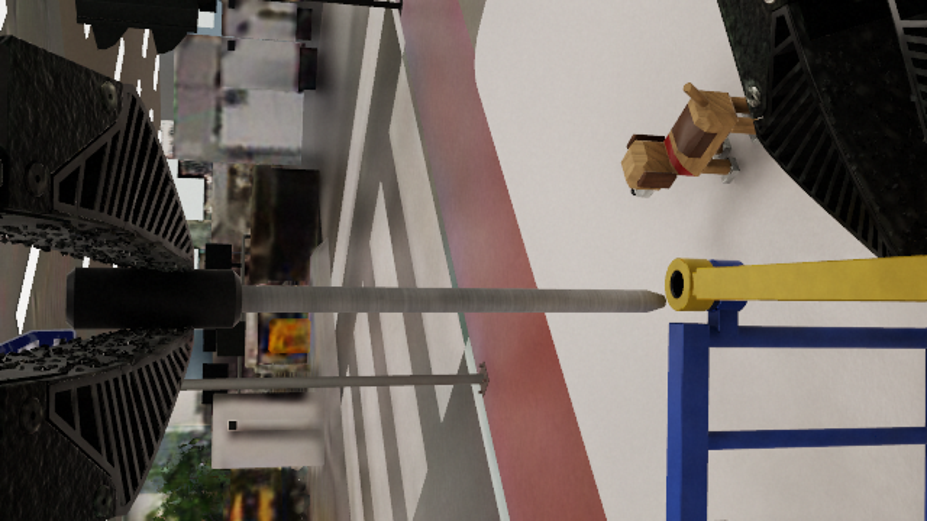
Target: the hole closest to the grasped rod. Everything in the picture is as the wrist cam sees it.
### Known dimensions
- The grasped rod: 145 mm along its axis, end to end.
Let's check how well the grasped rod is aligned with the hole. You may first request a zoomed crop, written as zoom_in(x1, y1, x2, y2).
zoom_in(520, 210, 700, 390)
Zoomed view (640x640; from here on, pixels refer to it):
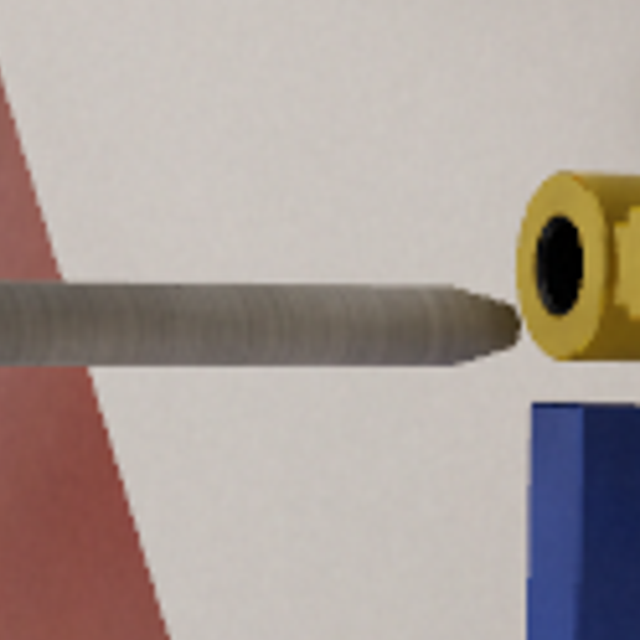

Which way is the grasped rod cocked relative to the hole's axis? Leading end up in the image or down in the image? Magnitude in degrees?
1° up

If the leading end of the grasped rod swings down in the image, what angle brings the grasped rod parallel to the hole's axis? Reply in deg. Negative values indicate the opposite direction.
1

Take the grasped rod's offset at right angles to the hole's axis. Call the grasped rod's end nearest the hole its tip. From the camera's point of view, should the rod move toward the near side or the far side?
Toward the near side.

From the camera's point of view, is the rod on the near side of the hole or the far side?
The far side.

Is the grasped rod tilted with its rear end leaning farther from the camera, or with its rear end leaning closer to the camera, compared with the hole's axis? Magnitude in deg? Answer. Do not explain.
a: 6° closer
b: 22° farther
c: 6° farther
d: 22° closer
a
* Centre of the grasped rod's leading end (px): [508, 326]
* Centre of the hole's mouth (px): [558, 265]
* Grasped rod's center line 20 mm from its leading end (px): [271, 325]
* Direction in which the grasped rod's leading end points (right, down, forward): [0.93, 0.02, 0.37]
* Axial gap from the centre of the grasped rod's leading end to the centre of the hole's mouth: 3 mm
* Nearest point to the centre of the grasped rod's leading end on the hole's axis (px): [525, 265]
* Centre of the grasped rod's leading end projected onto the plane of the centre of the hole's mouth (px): [541, 326]
